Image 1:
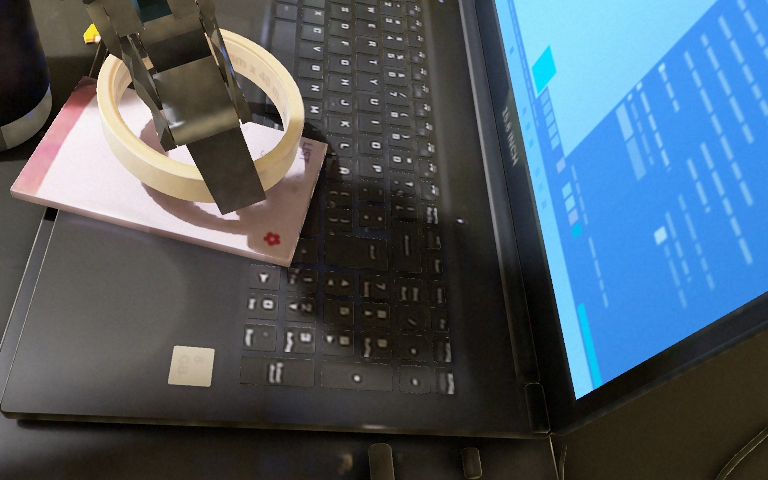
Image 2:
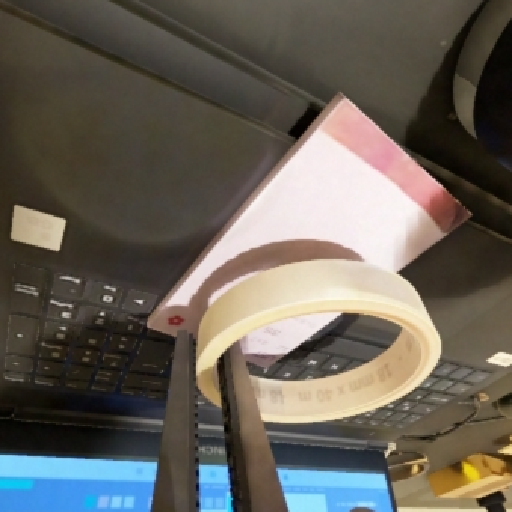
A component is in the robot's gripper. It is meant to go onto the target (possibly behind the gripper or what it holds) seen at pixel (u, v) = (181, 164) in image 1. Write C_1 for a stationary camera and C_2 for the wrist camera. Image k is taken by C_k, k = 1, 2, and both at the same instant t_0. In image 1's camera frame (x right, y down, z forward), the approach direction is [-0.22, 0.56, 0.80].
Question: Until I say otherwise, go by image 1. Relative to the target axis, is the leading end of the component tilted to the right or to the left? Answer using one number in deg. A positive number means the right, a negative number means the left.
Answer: -2
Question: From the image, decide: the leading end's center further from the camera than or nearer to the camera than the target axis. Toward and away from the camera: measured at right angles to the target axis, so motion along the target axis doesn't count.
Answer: further
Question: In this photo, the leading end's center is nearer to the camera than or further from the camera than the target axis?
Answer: further
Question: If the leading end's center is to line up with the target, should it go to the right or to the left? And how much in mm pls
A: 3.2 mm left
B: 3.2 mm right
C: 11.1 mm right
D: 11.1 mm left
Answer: D
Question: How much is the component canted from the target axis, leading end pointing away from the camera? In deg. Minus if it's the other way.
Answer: 5
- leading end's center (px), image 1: (203, 122)
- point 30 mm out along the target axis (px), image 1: (180, 124)
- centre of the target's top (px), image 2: (294, 276)
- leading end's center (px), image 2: (307, 336)
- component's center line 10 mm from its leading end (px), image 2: (310, 355)
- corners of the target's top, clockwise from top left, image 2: (346, 92), (473, 215), (267, 369), (142, 327)
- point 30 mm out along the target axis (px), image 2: (308, 326)
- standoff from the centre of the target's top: 26.0 mm
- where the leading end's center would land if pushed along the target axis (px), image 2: (295, 293)
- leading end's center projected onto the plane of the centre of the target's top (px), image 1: (203, 156)
